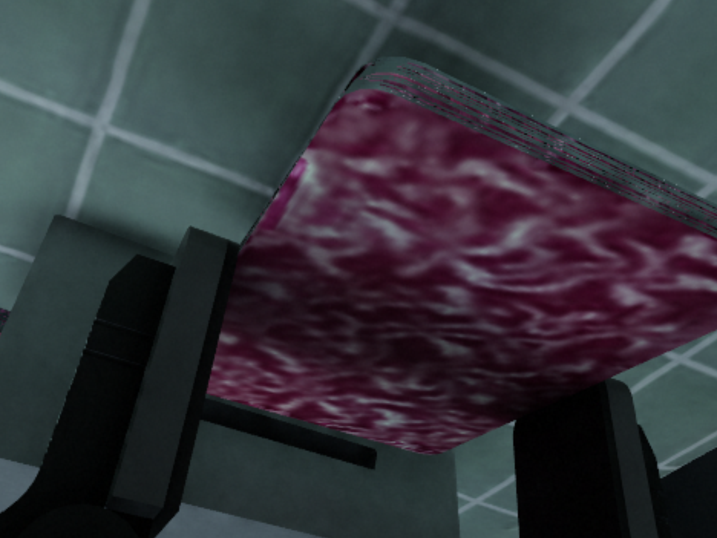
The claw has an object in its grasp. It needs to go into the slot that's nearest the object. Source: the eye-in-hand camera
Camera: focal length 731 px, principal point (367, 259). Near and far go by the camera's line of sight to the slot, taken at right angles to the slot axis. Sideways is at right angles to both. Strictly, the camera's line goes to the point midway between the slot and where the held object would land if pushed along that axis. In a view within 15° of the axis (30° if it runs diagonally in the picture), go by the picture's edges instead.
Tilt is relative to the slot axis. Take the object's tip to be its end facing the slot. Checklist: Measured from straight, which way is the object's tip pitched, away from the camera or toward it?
The tip is pitched 11.9° away from the camera.

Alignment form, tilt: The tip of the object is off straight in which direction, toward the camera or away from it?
The tip is off straight by 11.9° away from the camera.

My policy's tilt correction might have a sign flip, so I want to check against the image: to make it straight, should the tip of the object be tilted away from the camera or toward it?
The tip should be tilted toward the camera.

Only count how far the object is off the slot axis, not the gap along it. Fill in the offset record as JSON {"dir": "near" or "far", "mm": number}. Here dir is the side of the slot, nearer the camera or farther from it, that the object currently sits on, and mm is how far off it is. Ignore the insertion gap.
{"dir": "near", "mm": 1}

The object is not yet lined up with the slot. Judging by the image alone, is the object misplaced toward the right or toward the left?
Toward the right

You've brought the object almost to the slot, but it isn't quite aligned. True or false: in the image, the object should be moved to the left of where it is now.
True
